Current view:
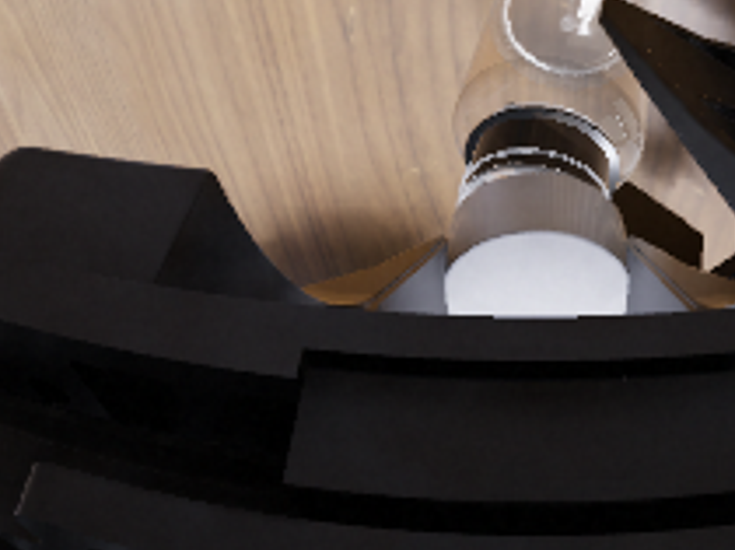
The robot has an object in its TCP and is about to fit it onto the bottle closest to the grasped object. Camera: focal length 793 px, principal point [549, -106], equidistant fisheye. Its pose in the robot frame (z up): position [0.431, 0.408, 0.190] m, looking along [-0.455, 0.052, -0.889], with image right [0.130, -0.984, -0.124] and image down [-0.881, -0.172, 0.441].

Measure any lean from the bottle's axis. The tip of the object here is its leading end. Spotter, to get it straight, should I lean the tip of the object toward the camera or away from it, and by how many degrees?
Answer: Toward the camera, 9°

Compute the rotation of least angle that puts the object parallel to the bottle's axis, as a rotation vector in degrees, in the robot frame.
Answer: [-7, -9, 0]

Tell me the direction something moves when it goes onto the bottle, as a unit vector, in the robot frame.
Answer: [0.00, 0.00, -1.00]

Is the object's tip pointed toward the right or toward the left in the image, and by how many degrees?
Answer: Toward the left, 7°

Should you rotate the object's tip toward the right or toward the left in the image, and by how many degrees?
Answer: Toward the right, 7°
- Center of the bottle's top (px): [530, 221]
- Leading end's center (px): [540, 238]
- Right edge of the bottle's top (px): [606, 233]
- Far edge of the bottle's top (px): [523, 265]
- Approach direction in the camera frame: [0.12, -0.44, 0.89]
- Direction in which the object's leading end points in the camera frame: [-0.02, -0.32, 0.95]
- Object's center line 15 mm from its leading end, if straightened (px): [530, 294]
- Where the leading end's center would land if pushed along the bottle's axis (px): [543, 223]
